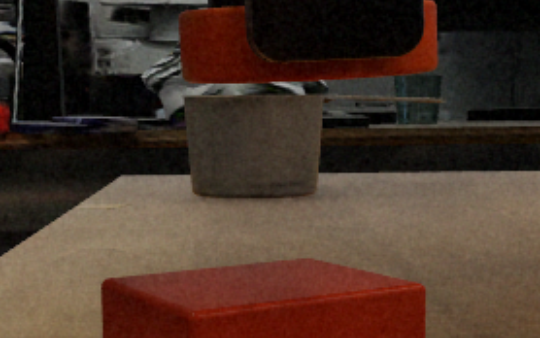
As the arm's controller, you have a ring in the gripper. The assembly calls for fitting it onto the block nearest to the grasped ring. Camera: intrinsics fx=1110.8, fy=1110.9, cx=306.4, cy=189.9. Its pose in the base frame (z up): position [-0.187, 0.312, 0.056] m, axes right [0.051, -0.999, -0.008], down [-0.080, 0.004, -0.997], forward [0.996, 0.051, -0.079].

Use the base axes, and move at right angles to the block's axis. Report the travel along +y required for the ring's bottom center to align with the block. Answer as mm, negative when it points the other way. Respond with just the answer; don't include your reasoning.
5.6

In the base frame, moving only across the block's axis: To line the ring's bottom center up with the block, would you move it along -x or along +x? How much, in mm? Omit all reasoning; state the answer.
21.9 mm -x

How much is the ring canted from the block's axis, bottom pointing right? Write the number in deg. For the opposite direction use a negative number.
2

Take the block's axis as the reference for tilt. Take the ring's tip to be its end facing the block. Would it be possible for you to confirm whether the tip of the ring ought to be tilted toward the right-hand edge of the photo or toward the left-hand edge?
It ought to be tilted toward the left-hand edge.

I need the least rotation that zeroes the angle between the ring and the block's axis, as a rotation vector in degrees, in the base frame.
[2, 4, 0]

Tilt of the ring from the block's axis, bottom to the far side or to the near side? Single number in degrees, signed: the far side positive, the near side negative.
3

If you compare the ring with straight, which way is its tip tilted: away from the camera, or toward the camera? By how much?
Away from the camera, 3 degrees

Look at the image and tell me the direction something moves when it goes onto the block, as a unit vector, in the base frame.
[0.00, 0.00, -1.00]

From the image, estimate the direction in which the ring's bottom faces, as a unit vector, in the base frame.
[0.06, -0.04, -1.00]

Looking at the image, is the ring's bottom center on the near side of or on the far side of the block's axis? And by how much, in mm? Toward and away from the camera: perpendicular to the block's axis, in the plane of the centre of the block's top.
21.5 mm to the far side

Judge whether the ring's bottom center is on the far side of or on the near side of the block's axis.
far side

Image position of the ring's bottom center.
[310, 75]

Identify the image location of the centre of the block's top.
[259, 279]

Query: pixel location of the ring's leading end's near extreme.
[313, 81]

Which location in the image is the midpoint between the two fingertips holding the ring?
[303, 60]

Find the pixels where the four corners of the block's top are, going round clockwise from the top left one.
[97, 276], [311, 256], [430, 282], [190, 309]

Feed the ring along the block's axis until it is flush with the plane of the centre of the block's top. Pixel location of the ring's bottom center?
[311, 255]
